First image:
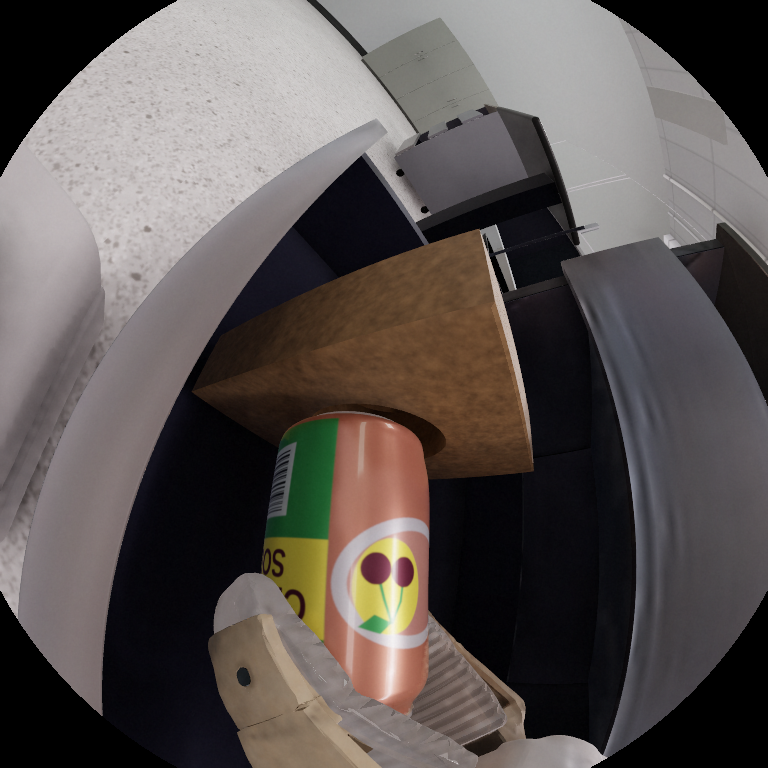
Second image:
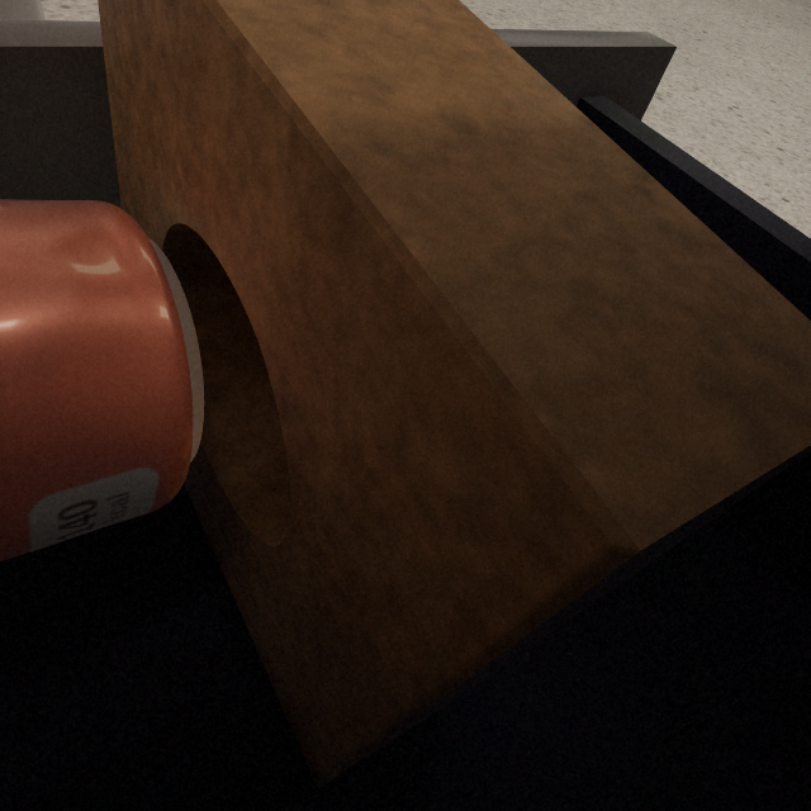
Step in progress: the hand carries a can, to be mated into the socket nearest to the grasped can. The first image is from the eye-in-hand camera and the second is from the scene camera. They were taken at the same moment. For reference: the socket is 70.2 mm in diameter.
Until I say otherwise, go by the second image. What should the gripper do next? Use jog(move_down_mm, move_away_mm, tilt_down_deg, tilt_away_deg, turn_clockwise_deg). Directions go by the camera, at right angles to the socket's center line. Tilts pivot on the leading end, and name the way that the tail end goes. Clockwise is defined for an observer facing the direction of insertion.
jog(10.5, -11.8, 5, 7, 0)
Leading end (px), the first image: (353, 439)
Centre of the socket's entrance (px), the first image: (377, 438)
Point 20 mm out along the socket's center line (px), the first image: (371, 475)
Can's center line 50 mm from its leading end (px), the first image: (347, 545)
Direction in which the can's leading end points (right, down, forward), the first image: [0.01, -0.80, 0.60]
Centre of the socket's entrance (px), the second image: (218, 389)
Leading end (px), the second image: (159, 354)
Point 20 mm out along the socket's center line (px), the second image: (120, 417)
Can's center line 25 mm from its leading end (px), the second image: (32, 373)
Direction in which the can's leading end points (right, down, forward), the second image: [0.78, -0.20, 0.60]
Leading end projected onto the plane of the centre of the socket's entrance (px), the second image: (192, 346)
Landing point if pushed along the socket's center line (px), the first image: (356, 425)
